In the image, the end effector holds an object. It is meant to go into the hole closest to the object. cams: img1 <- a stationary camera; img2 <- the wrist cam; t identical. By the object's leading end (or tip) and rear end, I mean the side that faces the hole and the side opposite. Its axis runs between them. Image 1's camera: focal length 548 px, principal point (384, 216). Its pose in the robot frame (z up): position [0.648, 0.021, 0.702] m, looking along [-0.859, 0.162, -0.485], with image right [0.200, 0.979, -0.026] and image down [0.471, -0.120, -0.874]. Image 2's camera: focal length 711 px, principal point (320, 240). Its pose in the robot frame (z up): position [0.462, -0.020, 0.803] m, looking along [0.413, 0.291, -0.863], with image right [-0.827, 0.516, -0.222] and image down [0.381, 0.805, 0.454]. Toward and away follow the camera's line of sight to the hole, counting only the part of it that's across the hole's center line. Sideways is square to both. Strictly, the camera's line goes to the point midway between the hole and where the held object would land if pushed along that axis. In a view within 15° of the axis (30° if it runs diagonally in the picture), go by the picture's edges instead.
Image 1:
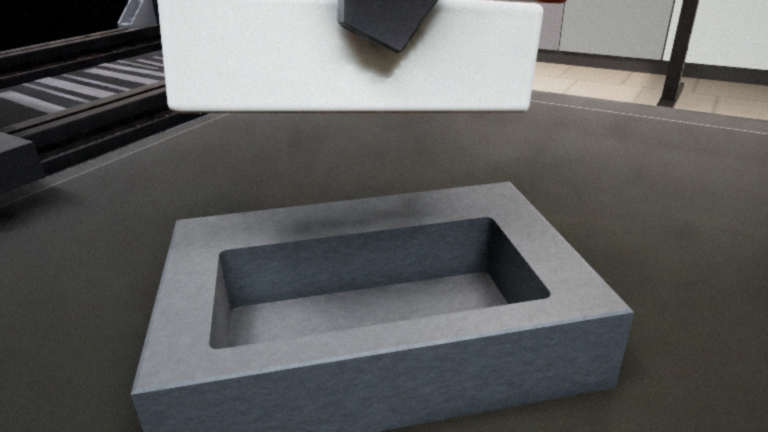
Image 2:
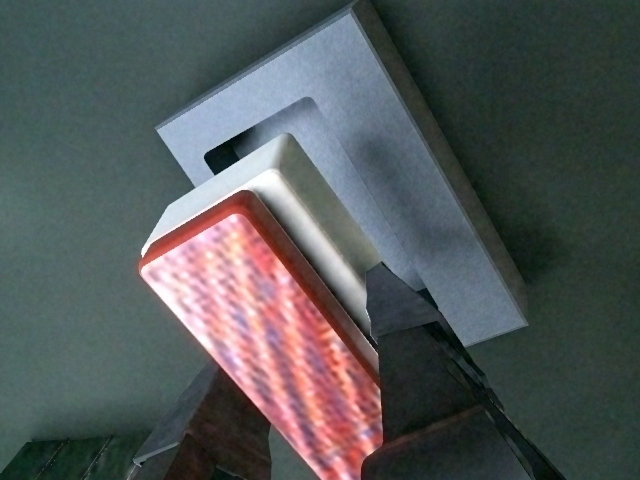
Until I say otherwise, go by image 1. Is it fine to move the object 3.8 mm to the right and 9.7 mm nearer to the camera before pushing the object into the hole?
Not yet. Swing the object's rear end 5 deg to the left and 7 deg nearer to the camera, pivoting on its leading end. Roll it 2 deg clockwise, as seen from its rear end. Then make that move, and push it straight in.
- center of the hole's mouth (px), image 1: (373, 272)
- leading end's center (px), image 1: (347, 98)
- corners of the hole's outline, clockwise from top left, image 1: (219, 250), (491, 216), (554, 297), (208, 350)
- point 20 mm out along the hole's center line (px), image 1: (370, 196)
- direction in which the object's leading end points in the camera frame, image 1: [-0.05, 0.92, 0.38]
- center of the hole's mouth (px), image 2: (322, 234)
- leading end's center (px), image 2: (317, 285)
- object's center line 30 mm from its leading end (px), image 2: (303, 370)
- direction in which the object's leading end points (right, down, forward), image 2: [0.08, -0.49, 0.87]
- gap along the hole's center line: 39.0 mm
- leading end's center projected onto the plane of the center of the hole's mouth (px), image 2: (348, 213)
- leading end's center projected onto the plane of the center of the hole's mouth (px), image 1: (357, 250)
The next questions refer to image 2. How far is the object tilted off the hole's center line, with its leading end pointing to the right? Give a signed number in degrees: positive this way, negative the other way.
-8
